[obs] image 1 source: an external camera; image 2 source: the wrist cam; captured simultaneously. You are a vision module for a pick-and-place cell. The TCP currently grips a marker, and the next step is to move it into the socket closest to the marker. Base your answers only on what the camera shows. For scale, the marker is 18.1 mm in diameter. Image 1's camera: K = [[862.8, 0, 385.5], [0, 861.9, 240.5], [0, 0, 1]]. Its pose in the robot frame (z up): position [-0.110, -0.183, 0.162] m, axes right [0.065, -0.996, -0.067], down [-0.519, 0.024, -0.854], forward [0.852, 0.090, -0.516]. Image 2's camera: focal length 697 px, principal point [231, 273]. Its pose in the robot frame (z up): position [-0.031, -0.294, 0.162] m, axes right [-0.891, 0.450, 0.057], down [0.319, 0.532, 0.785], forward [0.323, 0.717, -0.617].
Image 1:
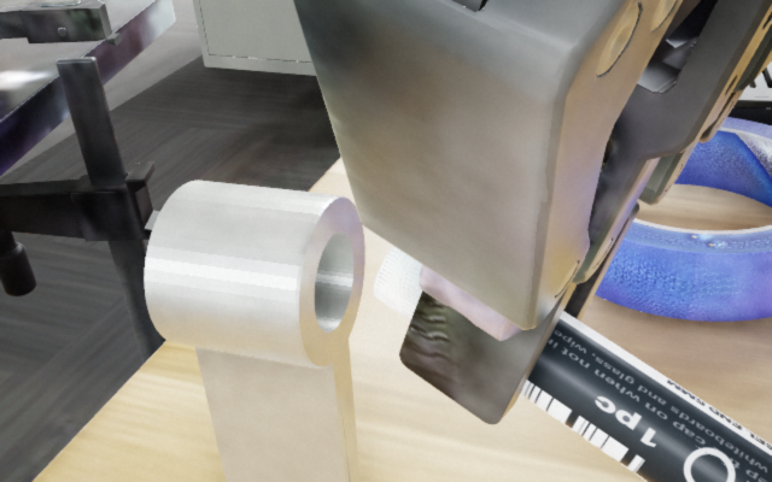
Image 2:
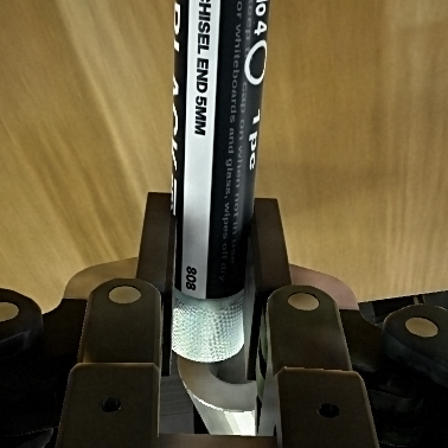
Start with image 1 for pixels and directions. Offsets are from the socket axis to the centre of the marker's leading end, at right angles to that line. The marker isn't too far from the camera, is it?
Yes, it is.
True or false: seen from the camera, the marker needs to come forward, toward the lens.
True
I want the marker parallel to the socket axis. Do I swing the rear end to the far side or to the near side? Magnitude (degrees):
Far side, 1°
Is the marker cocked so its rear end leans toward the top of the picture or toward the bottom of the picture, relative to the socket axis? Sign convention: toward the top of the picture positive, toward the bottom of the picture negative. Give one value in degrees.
-25
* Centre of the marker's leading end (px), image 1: [401, 258]
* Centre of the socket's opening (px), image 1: [335, 282]
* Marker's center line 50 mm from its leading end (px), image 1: [624, 407]
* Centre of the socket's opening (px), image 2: [242, 348]
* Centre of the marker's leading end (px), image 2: [205, 338]
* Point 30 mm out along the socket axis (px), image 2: [216, 277]
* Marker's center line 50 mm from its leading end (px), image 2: [215, 136]
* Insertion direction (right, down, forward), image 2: [0.20, 0.60, 0.78]
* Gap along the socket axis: 11.6 mm
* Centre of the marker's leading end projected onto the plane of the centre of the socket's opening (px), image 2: [216, 362]
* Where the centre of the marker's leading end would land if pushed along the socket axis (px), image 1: [346, 251]
